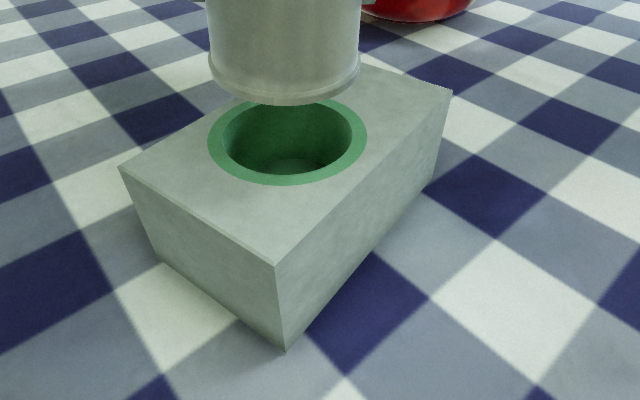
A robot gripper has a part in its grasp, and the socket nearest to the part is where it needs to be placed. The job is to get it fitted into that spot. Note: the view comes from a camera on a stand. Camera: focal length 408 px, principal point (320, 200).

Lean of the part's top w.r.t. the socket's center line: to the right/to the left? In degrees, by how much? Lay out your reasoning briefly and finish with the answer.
Bottom at (285, 62)
10 mm back along its center line: (284, 29)
If it were straight, that would be at (283, 28)
The difference has a component of 1.5 px to the right
At about 3.53 px/mm, that's 1.5 / 3.53 = 0.4 mm
Its top leans asin(0.4 / 10) = 2° that way, so its bottom points to the left
Answer: 2° right
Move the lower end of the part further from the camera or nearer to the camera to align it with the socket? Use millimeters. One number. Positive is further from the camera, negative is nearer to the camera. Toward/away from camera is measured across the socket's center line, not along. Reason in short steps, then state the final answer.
Bottom at (285, 62), socket at (287, 133)
Gap along the axis ≈ 27.7 mm
Pushed straight in, it lands at (290, 138)
Its miss has a component of 5.2 px nearer to the camera
Scale that way ≈ 1.64 px/mm
Offset = 5.2 / 1.64 = 3.2 mm
Answer: 3.2
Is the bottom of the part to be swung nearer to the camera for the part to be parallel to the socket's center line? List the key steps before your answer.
Bottom at (285, 62)
10 mm back along its center line: (284, 29)
If it were straight, that would be at (283, 28)
The difference has a component of 1.1 px nearer to the camera
At about 1.37 px/mm, that's 1.1 / 1.37 = 0.8 mm
Its top leans asin(0.8 / 10) = 5° that way, so its bottom points further from the camera
Answer: yes
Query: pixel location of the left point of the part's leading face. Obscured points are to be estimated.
(209, 62)
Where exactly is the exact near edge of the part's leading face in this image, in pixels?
(288, 106)
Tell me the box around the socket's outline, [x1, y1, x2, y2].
[222, 100, 352, 174]
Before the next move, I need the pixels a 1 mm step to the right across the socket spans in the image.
2.8
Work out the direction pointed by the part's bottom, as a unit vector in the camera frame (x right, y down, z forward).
[-0.04, 0.66, 0.75]
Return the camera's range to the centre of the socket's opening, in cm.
14.7 cm
